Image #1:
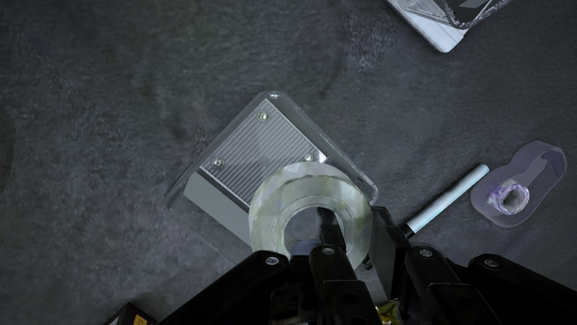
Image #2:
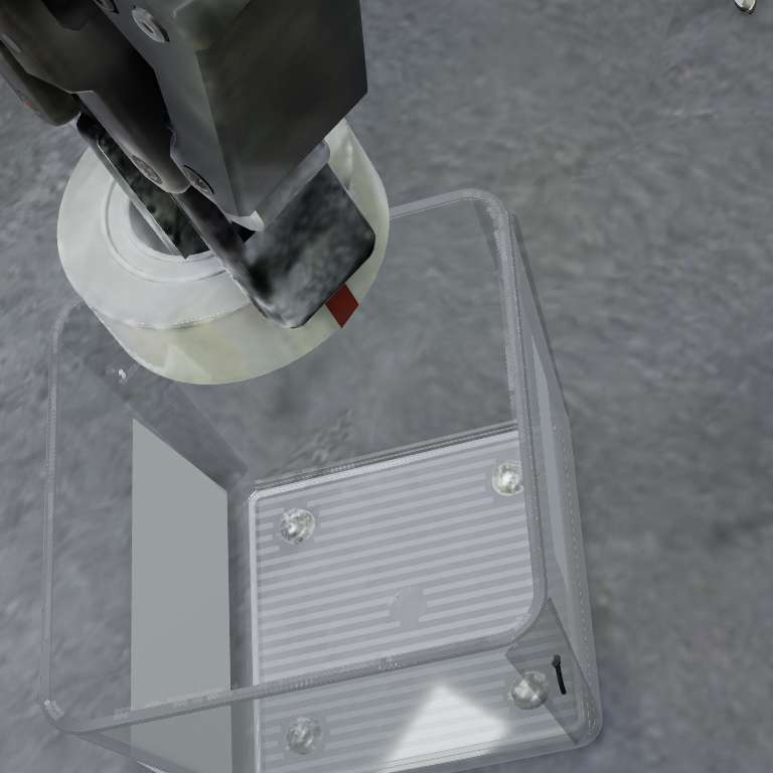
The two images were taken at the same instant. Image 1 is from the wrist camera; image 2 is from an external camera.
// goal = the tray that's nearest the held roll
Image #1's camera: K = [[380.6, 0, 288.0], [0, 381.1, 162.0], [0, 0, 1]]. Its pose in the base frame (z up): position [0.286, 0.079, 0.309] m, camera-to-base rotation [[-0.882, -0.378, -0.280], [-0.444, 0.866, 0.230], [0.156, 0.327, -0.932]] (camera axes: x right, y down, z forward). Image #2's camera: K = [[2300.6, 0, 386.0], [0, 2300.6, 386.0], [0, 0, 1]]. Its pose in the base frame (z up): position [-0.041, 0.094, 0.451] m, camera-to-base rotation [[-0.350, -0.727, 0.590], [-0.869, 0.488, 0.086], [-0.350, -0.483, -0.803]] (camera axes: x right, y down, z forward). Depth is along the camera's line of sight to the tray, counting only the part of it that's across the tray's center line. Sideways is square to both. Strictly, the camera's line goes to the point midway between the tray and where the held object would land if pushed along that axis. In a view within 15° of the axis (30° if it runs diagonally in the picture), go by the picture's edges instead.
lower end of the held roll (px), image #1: (306, 215)
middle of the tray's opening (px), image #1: (275, 199)
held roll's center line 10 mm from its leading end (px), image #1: (310, 225)
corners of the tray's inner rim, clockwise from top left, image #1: (274, 88), (379, 193), (275, 291), (160, 206)
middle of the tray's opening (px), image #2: (276, 451)
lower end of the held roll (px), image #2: (246, 253)
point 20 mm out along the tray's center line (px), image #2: (234, 401)
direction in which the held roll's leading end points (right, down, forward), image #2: [0.34, 0.50, 0.79]
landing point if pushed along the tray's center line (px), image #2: (359, 404)
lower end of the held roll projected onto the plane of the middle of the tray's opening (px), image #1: (288, 173)
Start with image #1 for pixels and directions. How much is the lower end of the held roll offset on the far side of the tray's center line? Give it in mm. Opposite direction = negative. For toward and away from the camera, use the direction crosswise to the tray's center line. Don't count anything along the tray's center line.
-13.3
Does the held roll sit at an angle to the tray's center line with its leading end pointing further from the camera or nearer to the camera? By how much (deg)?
1° further
